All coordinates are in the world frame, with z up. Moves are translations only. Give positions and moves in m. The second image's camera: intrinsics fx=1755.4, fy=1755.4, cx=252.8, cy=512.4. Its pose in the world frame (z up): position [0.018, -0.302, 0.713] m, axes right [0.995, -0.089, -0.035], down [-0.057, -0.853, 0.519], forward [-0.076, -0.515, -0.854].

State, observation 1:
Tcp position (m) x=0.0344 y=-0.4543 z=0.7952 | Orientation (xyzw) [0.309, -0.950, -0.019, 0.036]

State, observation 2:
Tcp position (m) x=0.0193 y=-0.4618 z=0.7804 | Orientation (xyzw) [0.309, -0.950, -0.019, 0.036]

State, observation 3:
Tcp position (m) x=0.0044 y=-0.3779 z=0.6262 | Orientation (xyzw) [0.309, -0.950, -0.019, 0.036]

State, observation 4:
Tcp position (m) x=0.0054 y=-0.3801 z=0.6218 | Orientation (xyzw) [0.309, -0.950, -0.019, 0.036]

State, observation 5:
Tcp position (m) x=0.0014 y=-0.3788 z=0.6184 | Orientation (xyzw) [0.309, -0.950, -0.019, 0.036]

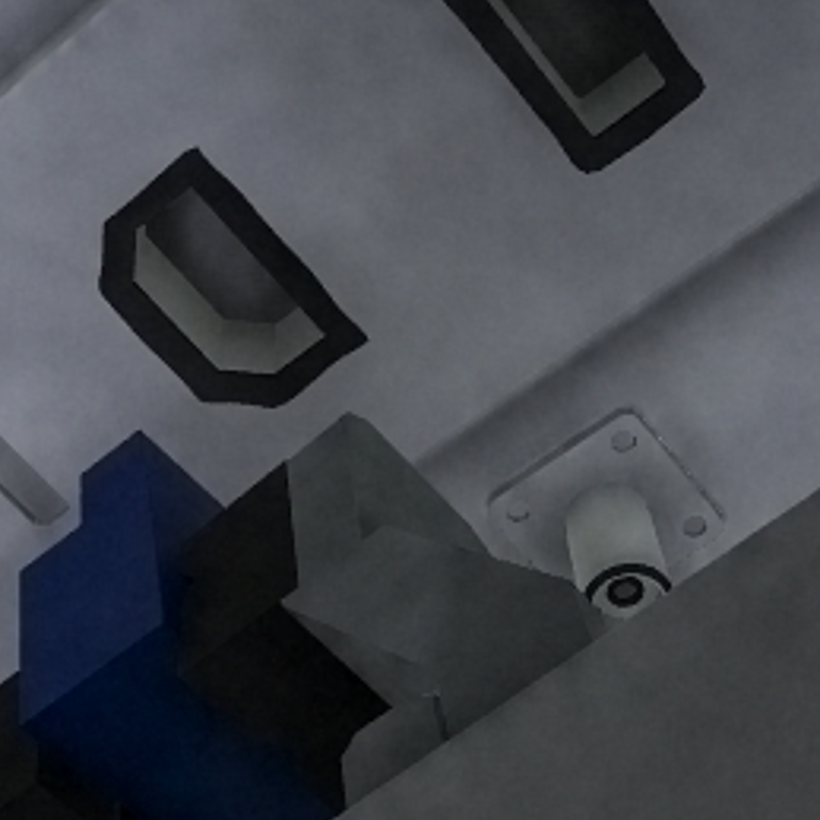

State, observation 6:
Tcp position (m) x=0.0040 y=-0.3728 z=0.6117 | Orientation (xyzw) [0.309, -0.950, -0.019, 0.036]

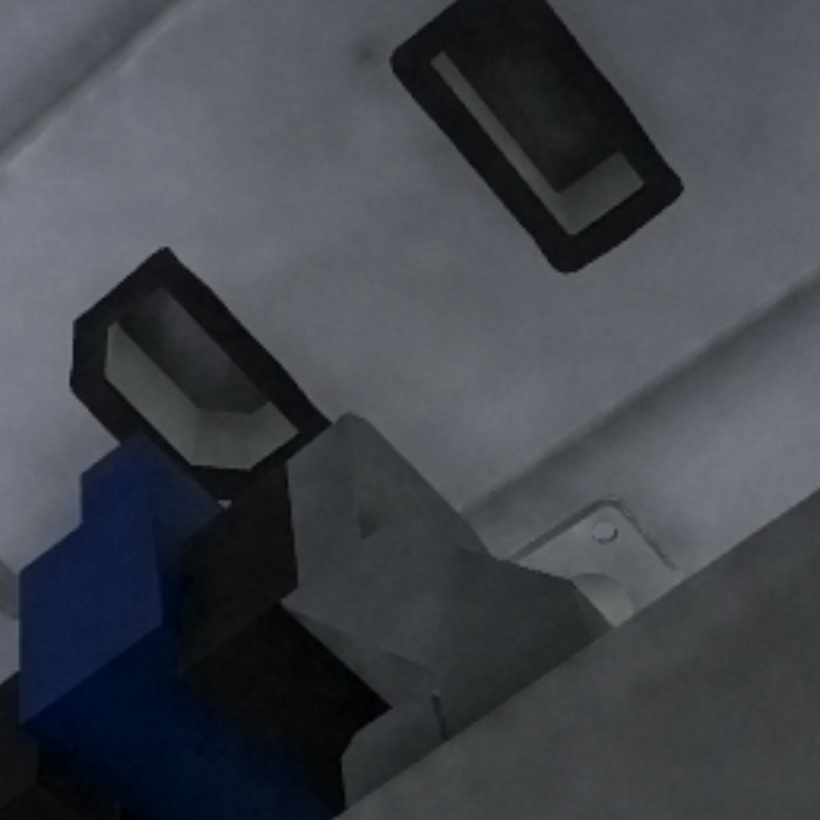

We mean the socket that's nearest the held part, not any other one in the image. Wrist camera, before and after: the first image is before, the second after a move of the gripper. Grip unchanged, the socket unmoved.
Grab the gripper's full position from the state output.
x=0.0040 y=-0.3728 z=0.6117
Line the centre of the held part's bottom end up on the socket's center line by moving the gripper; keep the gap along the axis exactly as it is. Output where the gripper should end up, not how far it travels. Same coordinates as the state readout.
x=0.0038 y=-0.3731 z=0.6117
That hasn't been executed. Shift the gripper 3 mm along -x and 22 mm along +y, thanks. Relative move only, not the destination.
x=-0.0030 y=0.0220 z=0.0000
